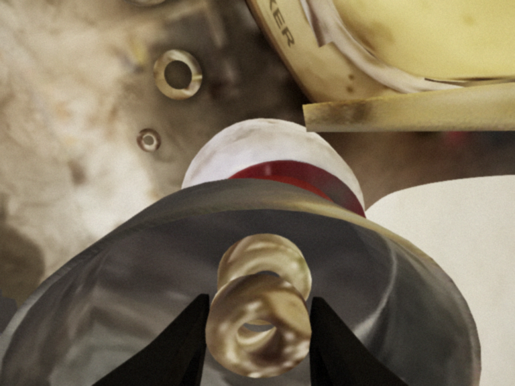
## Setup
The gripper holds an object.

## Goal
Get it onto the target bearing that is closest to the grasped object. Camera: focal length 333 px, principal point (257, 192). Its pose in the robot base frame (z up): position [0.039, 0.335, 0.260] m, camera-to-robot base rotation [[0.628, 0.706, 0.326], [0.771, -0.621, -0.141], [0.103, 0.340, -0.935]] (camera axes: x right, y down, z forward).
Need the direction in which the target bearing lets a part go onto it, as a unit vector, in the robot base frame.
[0.00, 0.00, -1.00]

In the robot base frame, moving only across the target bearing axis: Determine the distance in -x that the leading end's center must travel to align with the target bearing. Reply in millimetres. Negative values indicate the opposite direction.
-7.9

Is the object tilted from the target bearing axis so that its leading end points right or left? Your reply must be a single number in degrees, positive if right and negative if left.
8

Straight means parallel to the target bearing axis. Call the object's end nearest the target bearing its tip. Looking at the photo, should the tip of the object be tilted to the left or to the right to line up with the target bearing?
To the left.

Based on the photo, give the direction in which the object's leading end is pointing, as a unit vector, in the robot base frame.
[0.09, 0.11, -0.99]

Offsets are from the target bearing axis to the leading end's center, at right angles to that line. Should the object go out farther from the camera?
Yes

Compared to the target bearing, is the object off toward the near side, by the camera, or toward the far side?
Toward the near side, 6.6 mm.

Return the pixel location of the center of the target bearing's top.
(265, 286)

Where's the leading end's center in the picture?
(259, 316)

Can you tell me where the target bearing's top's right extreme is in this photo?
(311, 277)

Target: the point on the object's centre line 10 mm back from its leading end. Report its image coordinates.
(258, 337)

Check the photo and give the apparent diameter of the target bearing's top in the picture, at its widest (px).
95 px

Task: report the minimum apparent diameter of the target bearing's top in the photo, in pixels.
79 px

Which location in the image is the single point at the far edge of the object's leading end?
(266, 353)

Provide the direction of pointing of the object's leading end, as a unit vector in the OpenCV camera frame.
[0.04, -0.34, 0.94]

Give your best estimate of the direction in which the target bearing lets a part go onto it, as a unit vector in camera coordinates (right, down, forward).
[-0.10, -0.34, 0.93]

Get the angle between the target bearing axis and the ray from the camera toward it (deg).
36°

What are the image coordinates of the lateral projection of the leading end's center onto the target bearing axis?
(273, 328)

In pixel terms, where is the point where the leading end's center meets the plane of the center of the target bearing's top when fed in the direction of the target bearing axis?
(252, 275)
